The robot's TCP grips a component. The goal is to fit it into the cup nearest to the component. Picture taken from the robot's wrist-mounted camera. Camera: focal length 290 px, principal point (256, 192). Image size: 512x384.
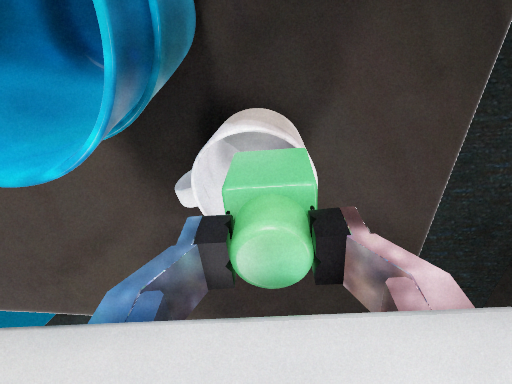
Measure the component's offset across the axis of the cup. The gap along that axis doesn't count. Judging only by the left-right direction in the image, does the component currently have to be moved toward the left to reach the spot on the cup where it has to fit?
Yes

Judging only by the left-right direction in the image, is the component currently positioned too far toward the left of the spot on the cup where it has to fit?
No

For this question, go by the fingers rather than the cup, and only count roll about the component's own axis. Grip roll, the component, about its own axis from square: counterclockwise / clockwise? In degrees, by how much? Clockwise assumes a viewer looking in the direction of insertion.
0°

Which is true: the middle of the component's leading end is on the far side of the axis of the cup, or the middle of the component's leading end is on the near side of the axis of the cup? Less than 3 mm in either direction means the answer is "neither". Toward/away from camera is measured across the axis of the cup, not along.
Near side

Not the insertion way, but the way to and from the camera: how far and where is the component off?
9.7 mm too close to the camera

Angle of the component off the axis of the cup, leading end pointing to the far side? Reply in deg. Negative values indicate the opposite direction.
5

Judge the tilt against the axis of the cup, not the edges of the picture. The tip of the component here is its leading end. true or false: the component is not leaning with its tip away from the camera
false
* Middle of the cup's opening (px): (252, 189)
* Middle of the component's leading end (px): (272, 182)
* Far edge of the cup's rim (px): (250, 235)
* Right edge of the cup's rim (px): (313, 194)
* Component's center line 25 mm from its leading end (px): (271, 211)
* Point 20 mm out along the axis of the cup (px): (249, 213)
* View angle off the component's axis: 26°
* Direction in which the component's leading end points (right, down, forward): [0.05, -0.46, 0.88]
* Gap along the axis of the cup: 8.2 mm
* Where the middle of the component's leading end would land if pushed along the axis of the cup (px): (272, 173)
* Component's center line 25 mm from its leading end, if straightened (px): (271, 215)
